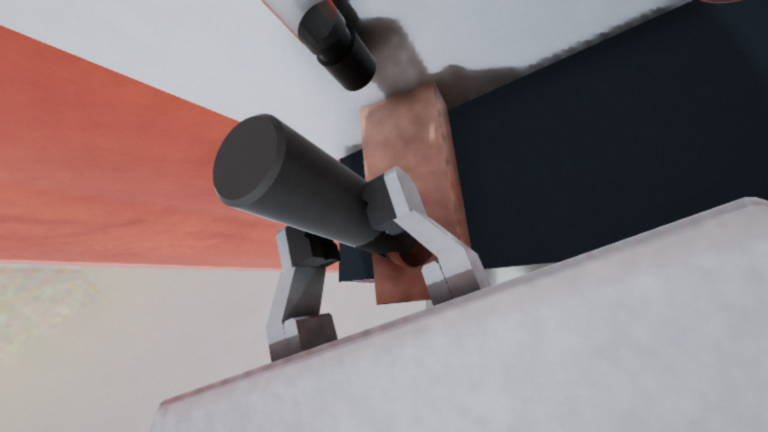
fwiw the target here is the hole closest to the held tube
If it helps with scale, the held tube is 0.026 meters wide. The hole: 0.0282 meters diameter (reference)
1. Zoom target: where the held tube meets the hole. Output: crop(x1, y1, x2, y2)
crop(210, 80, 480, 350)
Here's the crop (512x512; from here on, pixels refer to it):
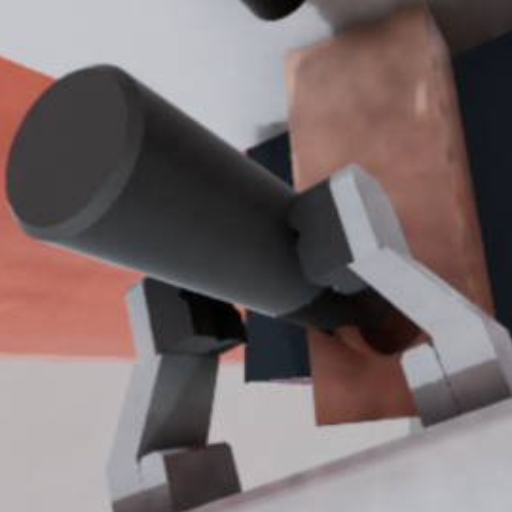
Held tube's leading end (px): (349, 289)
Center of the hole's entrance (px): (378, 300)
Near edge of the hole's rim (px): (428, 318)
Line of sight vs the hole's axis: 22 deg
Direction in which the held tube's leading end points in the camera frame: [0.46, 0.26, 0.85]
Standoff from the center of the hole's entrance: 1.2 mm
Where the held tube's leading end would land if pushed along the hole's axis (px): (351, 289)
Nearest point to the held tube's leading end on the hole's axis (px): (377, 299)
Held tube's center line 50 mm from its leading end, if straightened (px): (243, 250)

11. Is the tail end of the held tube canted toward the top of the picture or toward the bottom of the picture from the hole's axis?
Up

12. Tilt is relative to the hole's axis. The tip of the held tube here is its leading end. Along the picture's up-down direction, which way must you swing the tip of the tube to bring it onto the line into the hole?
Upward

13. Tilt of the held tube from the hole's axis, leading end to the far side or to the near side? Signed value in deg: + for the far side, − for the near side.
-3

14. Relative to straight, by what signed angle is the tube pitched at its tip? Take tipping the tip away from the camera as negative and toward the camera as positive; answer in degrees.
+3°

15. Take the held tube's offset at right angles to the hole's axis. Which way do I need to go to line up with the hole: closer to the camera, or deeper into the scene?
Closer to the camera.
